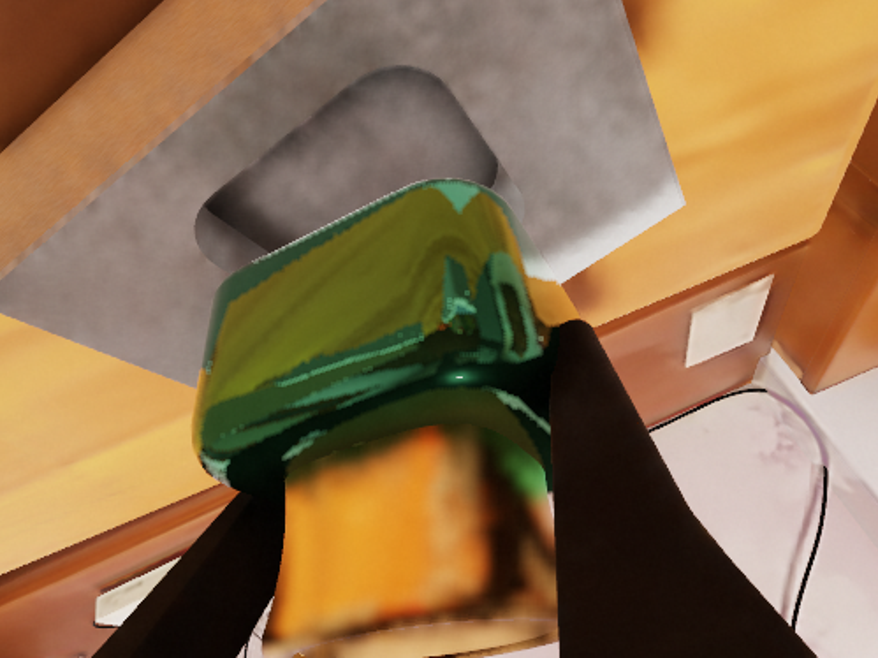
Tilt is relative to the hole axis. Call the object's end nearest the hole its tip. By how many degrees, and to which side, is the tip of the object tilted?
13.0° to the right
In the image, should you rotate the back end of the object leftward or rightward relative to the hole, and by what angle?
Rightward, 13.0°
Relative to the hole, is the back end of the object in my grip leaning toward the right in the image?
No
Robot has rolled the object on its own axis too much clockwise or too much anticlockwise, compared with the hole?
clockwise
